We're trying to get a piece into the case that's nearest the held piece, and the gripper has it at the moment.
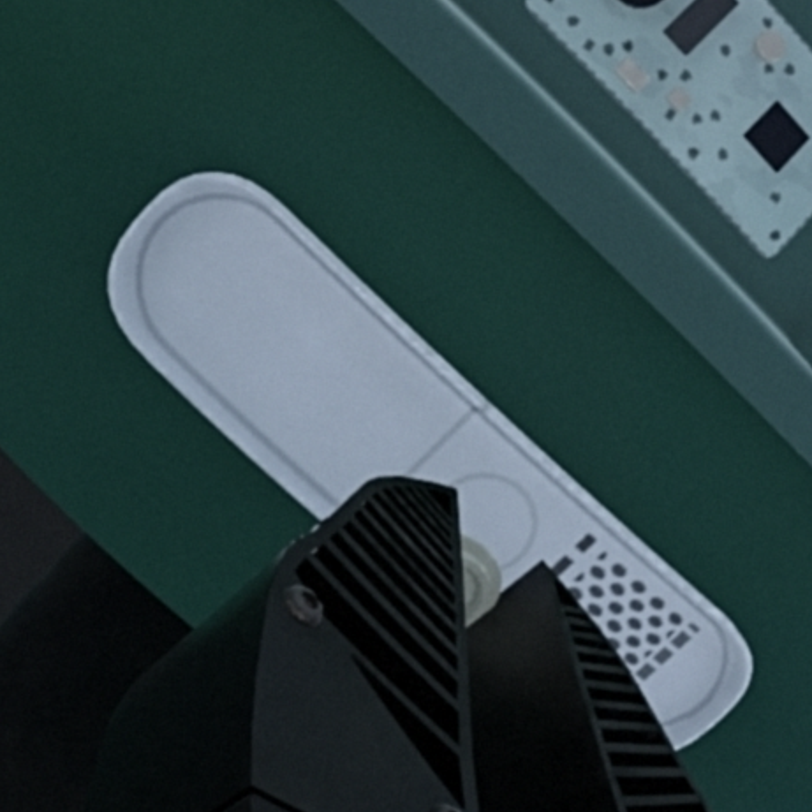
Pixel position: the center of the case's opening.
[452, 508]
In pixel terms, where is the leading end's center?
[435, 581]
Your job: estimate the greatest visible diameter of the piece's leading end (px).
130 px
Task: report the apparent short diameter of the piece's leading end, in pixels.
98 px
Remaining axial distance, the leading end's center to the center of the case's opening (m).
0.0358 m
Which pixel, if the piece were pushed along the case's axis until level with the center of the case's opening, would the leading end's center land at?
[432, 492]
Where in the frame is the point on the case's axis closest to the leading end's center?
[460, 600]
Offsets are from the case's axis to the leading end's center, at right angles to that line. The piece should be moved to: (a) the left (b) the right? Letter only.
b
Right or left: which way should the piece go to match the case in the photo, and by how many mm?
Right, 3.3 mm
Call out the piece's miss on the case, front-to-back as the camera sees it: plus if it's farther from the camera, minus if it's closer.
-3.3 mm
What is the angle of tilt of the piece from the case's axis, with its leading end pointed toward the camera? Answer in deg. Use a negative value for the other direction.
13
